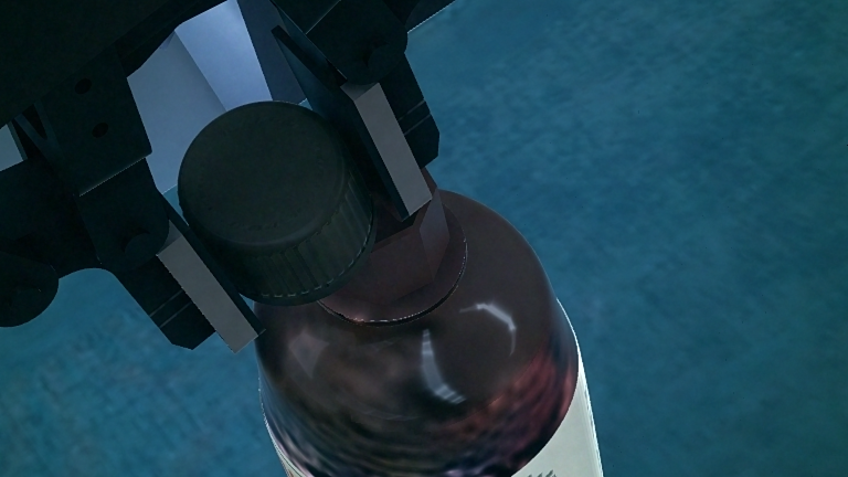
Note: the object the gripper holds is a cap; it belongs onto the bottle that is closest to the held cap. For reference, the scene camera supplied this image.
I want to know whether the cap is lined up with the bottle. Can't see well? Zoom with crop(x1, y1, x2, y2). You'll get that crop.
crop(60, 60, 470, 470)
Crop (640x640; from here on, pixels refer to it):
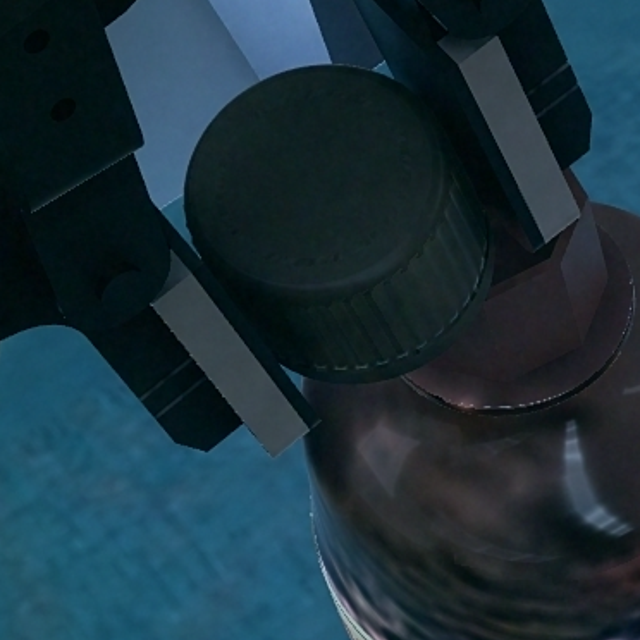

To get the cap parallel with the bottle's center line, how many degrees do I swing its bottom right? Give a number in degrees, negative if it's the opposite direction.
-5

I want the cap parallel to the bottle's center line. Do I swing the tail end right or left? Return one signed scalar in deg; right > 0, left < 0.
+5

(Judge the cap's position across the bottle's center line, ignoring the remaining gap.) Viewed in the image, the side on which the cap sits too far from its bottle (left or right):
Left

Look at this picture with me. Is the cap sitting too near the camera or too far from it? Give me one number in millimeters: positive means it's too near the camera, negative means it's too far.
+5 mm

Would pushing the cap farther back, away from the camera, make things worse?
No

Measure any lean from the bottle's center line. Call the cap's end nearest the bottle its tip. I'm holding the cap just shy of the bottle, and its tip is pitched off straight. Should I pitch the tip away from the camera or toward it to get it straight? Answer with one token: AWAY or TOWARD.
TOWARD
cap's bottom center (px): (362, 262)
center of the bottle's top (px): (477, 211)
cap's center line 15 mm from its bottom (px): (325, 198)
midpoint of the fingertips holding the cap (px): (364, 258)
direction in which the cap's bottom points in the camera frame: [0.20, 0.45, 0.87]
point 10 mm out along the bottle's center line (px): (460, 158)
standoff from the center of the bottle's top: 4 mm
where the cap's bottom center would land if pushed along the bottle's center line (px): (370, 285)
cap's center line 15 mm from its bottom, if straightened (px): (331, 182)
